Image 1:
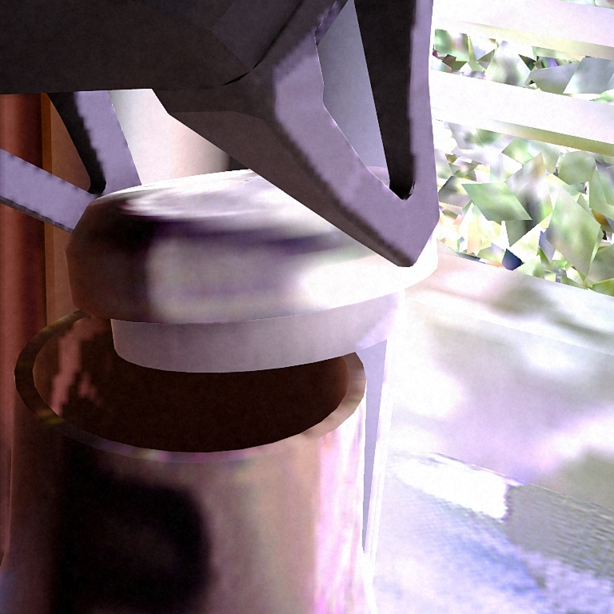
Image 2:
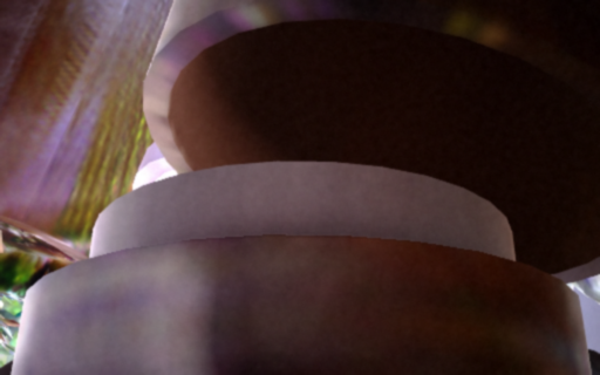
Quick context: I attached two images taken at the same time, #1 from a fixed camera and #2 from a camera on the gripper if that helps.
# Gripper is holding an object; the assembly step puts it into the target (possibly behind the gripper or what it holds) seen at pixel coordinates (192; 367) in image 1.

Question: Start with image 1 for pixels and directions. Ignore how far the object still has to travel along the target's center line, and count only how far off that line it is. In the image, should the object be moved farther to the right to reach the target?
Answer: No
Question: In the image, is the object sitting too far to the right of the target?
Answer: Yes
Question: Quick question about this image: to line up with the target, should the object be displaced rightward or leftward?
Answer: It should be displaced leftward.
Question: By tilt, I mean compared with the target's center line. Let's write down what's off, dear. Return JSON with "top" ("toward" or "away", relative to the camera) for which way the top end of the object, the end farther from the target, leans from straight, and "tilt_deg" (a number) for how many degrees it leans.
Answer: {"top": "away", "tilt_deg": 13}
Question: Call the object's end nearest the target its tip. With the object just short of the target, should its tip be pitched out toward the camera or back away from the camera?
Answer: Back away from the camera
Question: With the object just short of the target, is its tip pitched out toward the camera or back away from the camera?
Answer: Out toward the camera
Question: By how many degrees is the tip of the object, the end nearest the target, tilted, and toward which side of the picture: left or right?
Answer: 9° to the right
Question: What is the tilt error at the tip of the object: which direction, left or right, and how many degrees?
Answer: Right, 9°
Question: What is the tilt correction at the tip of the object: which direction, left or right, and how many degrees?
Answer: Left, 9°
